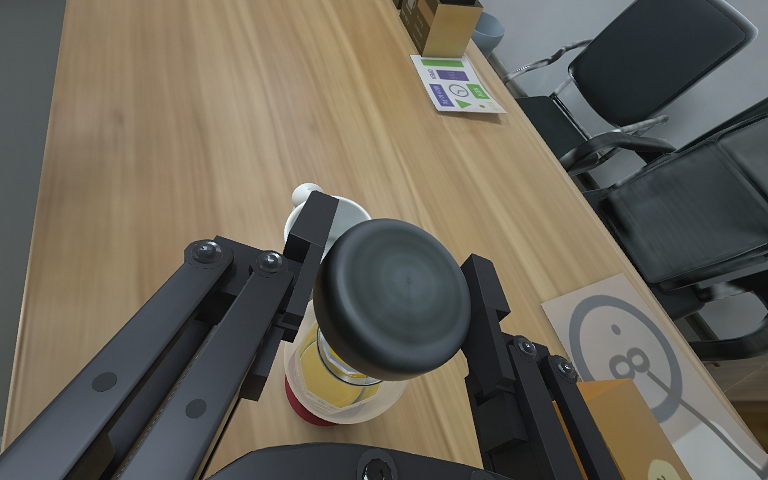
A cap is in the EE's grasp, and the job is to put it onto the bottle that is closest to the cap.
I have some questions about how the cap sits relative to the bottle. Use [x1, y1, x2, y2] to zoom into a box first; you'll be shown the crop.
[230, 170, 500, 440]
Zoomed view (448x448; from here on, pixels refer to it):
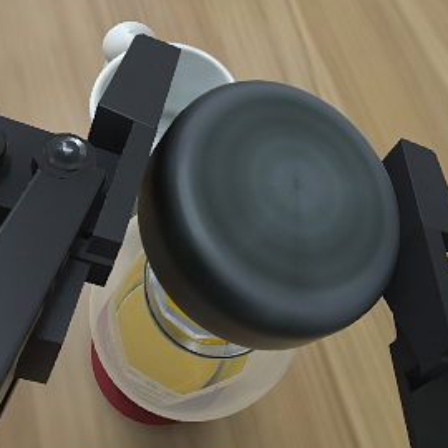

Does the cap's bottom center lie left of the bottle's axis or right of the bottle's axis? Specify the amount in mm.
0.9 mm left

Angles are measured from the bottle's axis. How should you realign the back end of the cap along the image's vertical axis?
Tilt it down

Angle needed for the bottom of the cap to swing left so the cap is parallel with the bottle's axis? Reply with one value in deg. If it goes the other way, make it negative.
-13

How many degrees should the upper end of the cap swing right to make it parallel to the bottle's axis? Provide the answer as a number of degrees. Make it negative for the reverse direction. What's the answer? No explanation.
-13

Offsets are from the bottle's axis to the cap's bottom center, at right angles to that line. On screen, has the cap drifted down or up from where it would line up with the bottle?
Down

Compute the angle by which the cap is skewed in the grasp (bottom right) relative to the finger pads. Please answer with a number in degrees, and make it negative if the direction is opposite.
-1
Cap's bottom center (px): (260, 216)
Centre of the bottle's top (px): (222, 260)
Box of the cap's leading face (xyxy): [136, 109, 364, 351]
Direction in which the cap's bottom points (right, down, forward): [-0.42, 0.51, 0.75]

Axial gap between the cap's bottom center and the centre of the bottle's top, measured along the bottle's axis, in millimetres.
Can't tell exactly when looking along the axis: about 39 to 53 mm. A look from the side would settle it.
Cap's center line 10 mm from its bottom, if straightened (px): (274, 196)
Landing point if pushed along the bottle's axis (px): (218, 271)
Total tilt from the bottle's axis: 14 degrees
